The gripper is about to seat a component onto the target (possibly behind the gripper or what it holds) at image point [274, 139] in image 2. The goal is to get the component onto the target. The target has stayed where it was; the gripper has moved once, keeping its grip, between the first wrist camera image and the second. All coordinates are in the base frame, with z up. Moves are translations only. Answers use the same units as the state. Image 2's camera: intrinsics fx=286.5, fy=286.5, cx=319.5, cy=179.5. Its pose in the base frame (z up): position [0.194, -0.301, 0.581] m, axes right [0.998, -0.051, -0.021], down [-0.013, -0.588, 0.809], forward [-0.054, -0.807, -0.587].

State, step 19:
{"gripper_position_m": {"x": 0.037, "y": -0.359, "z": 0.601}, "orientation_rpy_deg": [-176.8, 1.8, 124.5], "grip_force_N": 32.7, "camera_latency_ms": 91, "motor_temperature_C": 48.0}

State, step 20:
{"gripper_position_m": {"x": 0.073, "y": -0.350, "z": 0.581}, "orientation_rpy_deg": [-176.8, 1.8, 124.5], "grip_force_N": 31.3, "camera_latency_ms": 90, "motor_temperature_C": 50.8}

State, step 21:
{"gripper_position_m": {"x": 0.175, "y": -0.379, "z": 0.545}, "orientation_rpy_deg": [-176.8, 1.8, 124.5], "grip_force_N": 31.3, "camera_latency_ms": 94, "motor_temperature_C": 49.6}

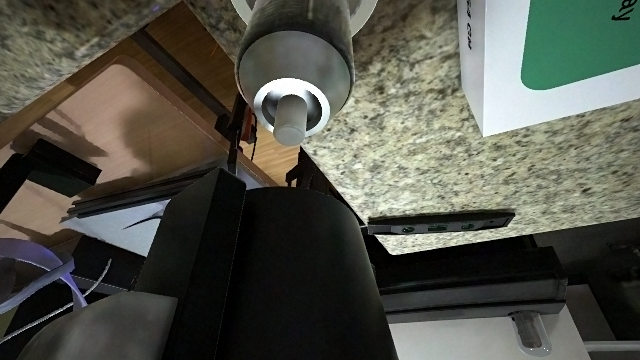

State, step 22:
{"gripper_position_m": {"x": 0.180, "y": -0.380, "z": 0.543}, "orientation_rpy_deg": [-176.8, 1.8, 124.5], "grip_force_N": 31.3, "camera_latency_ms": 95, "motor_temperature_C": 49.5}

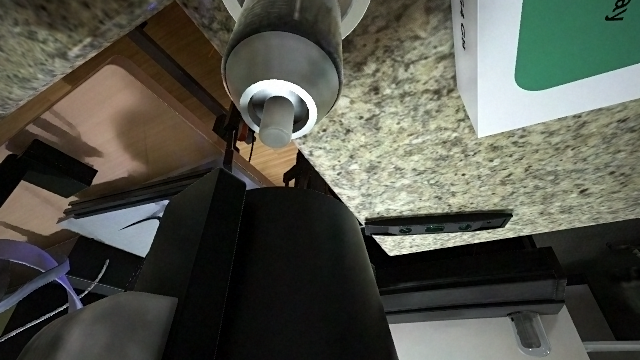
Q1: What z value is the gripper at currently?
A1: 0.543 m

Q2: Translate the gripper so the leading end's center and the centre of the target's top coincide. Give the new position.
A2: {"x": 0.176, "y": -0.373, "z": 0.505}

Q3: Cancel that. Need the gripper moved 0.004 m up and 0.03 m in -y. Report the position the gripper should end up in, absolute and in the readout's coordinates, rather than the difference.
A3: {"x": 0.180, "y": -0.410, "z": 0.547}
